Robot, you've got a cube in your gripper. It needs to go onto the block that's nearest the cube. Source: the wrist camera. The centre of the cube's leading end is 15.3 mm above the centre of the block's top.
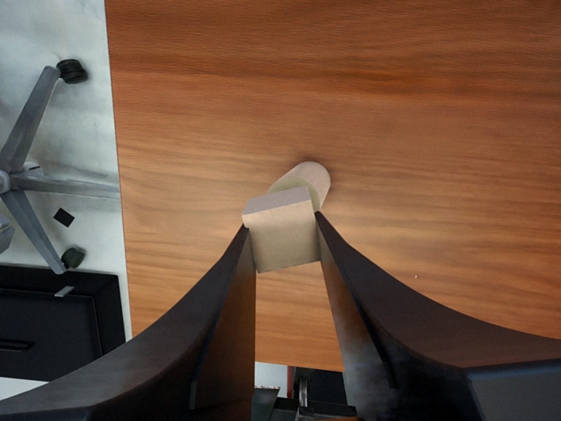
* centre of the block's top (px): (292, 204)
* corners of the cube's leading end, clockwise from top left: (248, 198), (306, 184), (317, 236), (262, 248)
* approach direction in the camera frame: [0.07, -0.30, 0.95]
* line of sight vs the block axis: 16°
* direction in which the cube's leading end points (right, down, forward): [0.00, -0.30, 0.95]
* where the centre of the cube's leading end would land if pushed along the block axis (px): (285, 208)
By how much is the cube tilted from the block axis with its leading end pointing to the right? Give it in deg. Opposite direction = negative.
-4
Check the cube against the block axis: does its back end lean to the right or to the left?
right
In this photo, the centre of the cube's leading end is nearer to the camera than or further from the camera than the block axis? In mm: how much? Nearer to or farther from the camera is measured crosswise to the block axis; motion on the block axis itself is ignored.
3.2 mm further
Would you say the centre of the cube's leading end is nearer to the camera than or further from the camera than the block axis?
further
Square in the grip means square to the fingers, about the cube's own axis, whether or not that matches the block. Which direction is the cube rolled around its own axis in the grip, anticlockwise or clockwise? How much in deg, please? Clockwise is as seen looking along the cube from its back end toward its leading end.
6° anticlockwise
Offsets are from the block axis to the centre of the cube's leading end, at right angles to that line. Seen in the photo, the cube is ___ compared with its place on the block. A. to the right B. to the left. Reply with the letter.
B
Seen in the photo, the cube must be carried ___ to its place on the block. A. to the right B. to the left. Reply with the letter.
A
